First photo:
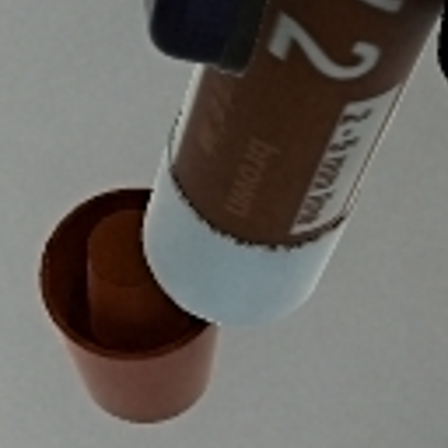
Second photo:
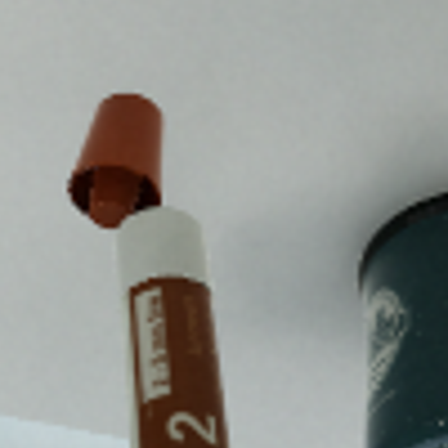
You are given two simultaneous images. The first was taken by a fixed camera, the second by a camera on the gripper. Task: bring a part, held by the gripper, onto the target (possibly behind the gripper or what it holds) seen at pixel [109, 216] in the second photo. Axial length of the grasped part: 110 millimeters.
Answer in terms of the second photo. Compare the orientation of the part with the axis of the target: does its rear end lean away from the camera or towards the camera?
Towards

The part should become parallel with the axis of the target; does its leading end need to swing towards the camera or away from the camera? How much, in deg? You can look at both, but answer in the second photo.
3 deg towards

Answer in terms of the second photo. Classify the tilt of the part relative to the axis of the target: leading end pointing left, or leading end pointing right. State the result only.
Left
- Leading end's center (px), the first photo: x=232, y=247
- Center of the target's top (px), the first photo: x=129, y=247
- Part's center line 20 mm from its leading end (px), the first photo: x=274, y=142
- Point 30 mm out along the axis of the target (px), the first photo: x=108, y=91
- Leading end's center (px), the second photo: x=159, y=236
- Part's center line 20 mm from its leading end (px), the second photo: x=168, y=319
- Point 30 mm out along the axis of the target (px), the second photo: x=85, y=343
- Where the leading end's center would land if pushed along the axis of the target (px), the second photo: x=160, y=227
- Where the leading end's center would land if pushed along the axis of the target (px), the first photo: x=232, y=257
